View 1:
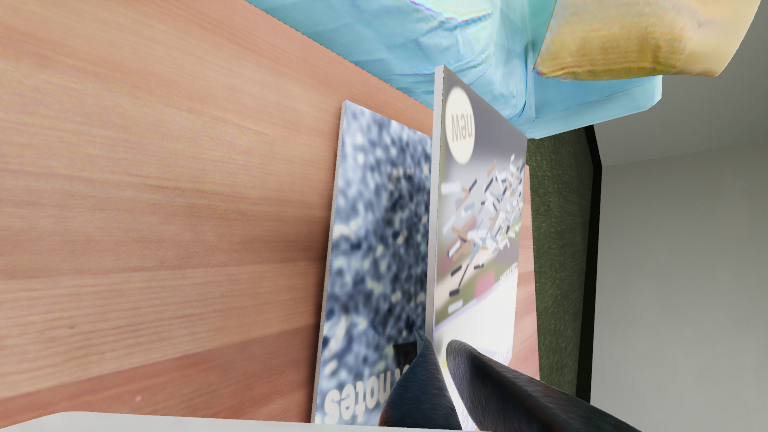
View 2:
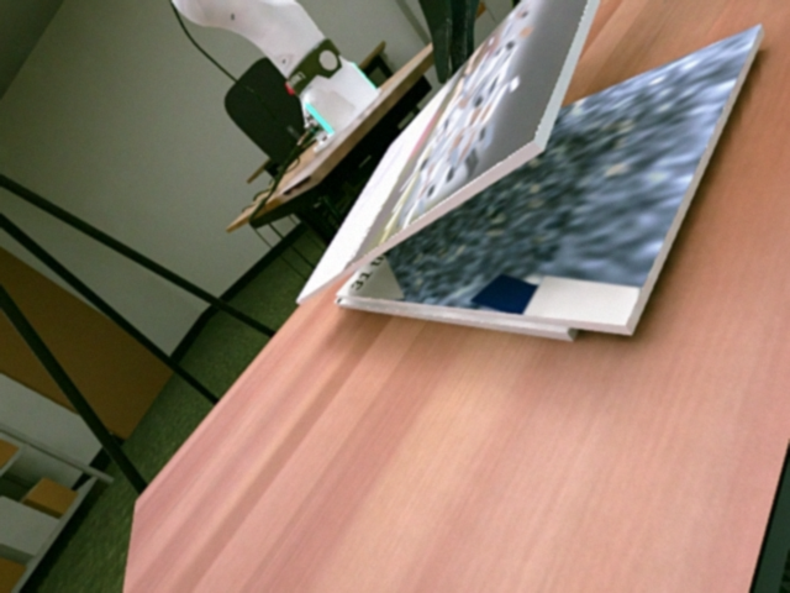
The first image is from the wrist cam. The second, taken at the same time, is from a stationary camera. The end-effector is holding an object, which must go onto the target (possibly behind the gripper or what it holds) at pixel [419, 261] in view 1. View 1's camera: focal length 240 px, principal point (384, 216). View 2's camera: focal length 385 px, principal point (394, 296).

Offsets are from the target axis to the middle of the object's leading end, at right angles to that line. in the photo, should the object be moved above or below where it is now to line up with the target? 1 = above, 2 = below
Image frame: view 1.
1
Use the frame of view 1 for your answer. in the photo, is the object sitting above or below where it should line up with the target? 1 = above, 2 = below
2
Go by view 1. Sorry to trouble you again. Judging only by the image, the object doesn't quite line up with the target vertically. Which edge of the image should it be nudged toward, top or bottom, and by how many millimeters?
Top, 3.3 mm
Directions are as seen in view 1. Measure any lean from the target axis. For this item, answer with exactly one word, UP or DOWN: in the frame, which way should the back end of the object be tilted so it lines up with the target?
UP
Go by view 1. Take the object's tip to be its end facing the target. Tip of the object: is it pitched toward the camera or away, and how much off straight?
Toward, 9°
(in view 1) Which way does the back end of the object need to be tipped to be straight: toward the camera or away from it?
The back end needs to be tipped toward the camera.
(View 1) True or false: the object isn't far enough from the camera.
False
